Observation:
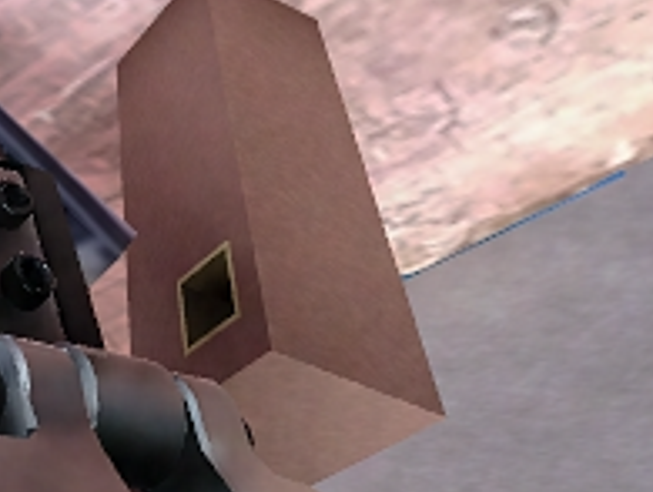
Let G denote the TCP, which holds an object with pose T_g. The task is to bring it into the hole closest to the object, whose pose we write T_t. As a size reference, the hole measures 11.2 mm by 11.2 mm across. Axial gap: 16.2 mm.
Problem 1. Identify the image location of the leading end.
(112, 262)

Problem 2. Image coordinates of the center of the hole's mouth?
(206, 297)

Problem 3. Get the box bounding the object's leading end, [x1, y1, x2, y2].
[86, 233, 137, 291]

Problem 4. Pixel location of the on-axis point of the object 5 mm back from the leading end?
(86, 237)

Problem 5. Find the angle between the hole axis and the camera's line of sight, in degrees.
57

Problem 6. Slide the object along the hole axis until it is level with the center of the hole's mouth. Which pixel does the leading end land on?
(205, 298)

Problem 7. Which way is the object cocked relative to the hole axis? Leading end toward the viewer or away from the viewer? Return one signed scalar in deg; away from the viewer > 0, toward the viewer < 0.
-22

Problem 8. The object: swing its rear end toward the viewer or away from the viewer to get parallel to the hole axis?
toward

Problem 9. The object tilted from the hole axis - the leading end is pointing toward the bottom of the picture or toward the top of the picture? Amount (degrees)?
23° down

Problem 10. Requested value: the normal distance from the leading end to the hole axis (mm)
0
